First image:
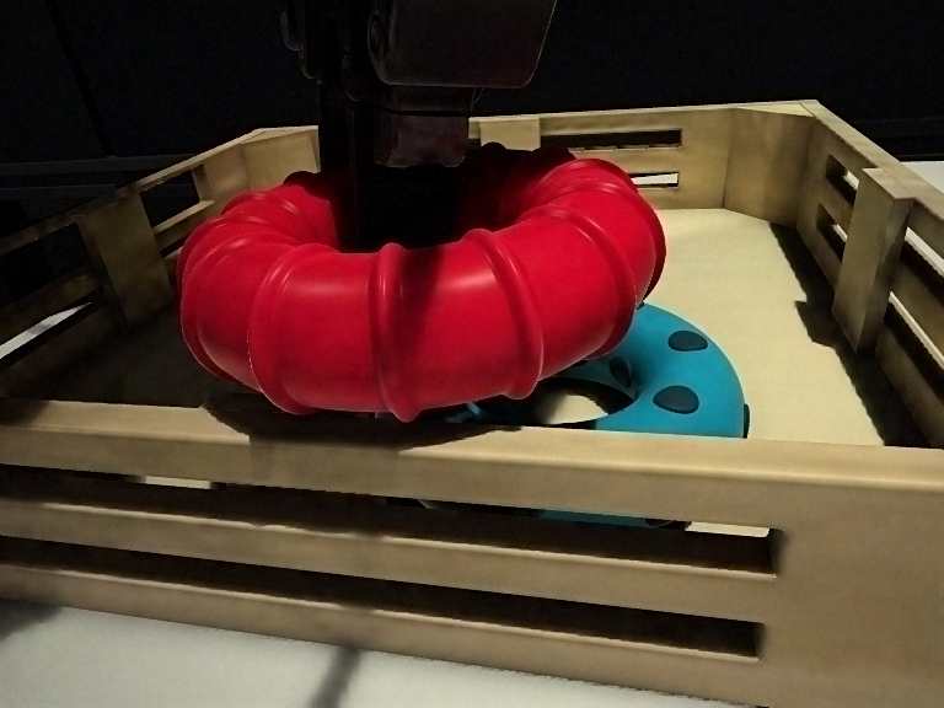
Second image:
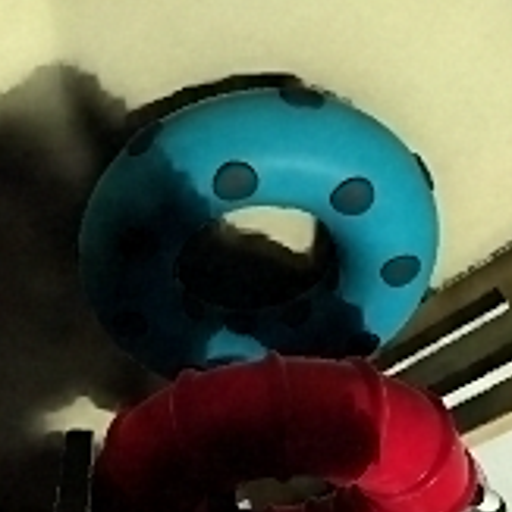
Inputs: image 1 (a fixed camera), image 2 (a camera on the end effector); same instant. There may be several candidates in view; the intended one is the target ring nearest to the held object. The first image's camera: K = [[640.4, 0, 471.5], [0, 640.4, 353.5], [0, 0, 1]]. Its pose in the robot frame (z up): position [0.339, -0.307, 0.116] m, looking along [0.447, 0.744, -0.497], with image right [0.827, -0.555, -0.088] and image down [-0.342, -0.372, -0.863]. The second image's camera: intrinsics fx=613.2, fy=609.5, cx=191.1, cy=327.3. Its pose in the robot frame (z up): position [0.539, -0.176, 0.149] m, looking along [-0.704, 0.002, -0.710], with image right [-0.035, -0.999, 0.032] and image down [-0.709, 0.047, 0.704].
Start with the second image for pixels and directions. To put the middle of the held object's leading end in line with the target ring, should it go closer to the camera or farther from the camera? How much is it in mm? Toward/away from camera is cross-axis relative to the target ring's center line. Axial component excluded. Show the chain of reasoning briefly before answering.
The second image: leading end at (269, 447), target ring at (261, 301)
The first image: leading end at (430, 316), target ring at (551, 349)
Let g be the gap along the axis, d the offset away from the second image's camera, and s the offset to the right in the second image
s ≈ -3.9 mm
In the second image it looks 40.1 mm out along the axis: 0.68 g + 0.73 d + 0.01 s = 40.1
In the first image it looks 8.0 mm out along the axis: 0.87 g - 0.37 d - 0.34 s = 8.0
Solving: g = 22.2 mm, d = 34.3 mm
So: closer, 34.3 mm
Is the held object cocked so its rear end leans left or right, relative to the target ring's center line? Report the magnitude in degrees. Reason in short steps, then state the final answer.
Leading end at (269, 447)
10 mm back along its center line: (273, 480)
If it were straight, that would be at (274, 480)
The difference has a component of 0.5 px left
At about 3.84 px/mm, that's 0.5 / 3.84 = 0.1 mm
Its rear end leans asin(0.1 / 10) = 1° that way, so its leading end points right
So: left, 1°
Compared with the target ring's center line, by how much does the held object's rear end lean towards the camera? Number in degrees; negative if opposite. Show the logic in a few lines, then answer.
If it were straight, the held object would be seen about 57° from end-on
It's seen about 57° from end-on
Its rear end leans 57 - 57 = 0°
So: 0
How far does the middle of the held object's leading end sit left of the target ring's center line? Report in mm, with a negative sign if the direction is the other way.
3.9
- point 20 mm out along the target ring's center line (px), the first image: (549, 278)
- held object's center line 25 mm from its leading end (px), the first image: (413, 204)
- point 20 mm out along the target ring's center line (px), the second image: (271, 357)
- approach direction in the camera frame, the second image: [-0.03, -0.70, 0.71]
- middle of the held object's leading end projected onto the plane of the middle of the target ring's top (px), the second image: (260, 385)
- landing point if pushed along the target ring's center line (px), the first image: (441, 400)
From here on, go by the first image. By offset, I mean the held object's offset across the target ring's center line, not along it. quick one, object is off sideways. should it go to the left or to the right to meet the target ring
to the right
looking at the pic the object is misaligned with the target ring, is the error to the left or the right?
to the left
